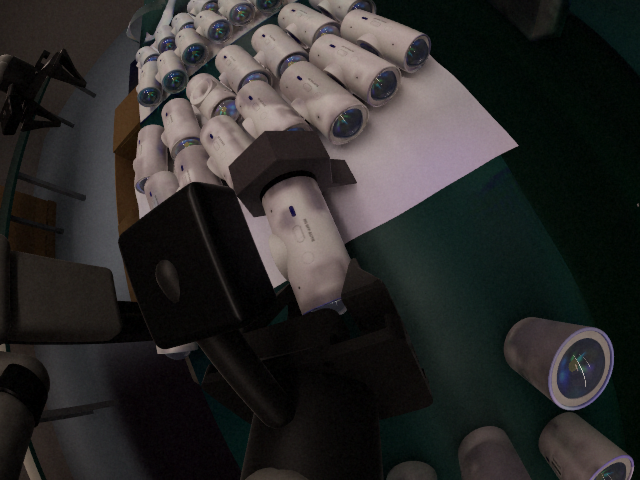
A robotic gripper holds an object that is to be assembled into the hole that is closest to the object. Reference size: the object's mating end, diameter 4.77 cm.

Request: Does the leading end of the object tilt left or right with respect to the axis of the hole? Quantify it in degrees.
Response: Right, 1 deg

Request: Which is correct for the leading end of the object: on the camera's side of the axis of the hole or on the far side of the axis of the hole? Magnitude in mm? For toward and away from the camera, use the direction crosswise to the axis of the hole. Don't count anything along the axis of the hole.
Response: Far side, 4.2 mm

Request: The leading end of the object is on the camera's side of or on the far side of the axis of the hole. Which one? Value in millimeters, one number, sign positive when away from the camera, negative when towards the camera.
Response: 4.2
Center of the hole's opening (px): x=288, y=189
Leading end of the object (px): x=289, y=193
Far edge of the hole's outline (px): x=293, y=202
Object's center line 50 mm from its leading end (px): x=311, y=247
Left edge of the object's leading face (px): x=262, y=203
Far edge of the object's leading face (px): x=294, y=204
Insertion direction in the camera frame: [-0.37, -0.87, 0.32]
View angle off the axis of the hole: 60 deg
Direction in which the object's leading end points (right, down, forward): [-0.36, -0.88, 0.30]
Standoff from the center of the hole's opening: 0.8 mm
